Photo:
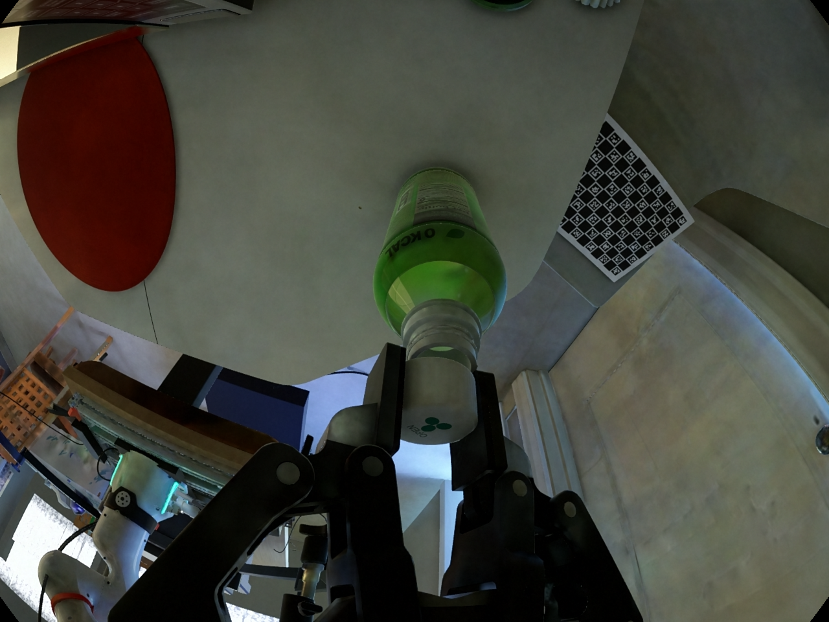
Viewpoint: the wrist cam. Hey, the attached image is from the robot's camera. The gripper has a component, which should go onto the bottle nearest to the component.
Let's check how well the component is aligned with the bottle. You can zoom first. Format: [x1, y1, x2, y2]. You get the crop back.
[340, 310, 500, 470]
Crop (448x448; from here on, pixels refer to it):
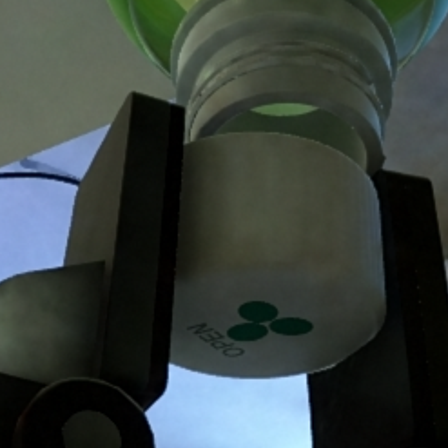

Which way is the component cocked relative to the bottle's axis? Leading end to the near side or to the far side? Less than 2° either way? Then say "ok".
Near side

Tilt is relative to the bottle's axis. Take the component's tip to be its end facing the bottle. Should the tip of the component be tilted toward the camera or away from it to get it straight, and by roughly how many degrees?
Away from the camera, 10°

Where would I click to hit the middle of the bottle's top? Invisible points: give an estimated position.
(286, 166)

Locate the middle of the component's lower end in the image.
(254, 203)

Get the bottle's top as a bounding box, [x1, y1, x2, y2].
[188, 91, 384, 233]

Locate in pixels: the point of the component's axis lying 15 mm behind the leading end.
(253, 311)

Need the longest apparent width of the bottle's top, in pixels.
196 px

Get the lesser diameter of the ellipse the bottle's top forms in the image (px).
141 px

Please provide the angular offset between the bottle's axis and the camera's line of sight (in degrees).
44°

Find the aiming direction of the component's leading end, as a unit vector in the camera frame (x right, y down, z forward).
[0.04, -0.69, 0.72]

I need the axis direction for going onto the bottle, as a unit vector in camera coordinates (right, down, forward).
[0.05, -0.56, 0.83]

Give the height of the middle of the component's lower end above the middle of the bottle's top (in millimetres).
7 mm

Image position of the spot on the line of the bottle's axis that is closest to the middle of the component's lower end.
(286, 204)

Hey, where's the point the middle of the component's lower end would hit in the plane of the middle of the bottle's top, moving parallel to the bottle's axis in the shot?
(255, 165)
